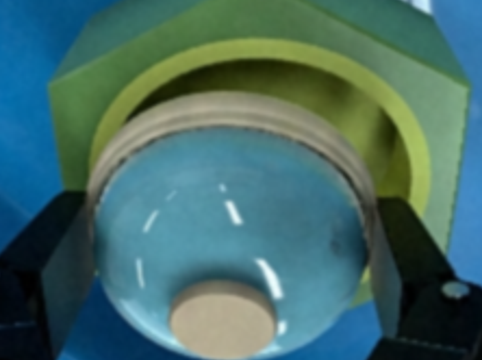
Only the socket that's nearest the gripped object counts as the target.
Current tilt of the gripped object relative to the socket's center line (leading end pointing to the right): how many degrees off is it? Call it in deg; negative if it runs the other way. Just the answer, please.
0
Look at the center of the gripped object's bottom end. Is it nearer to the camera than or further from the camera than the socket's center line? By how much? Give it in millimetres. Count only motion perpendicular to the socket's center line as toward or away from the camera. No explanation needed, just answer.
further, 5 mm
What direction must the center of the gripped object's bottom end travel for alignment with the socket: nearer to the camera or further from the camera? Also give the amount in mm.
nearer, 5 mm
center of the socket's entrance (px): (259, 192)
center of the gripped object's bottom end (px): (232, 211)
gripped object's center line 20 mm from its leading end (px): (227, 266)
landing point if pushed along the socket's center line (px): (232, 206)
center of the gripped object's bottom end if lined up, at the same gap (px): (259, 197)
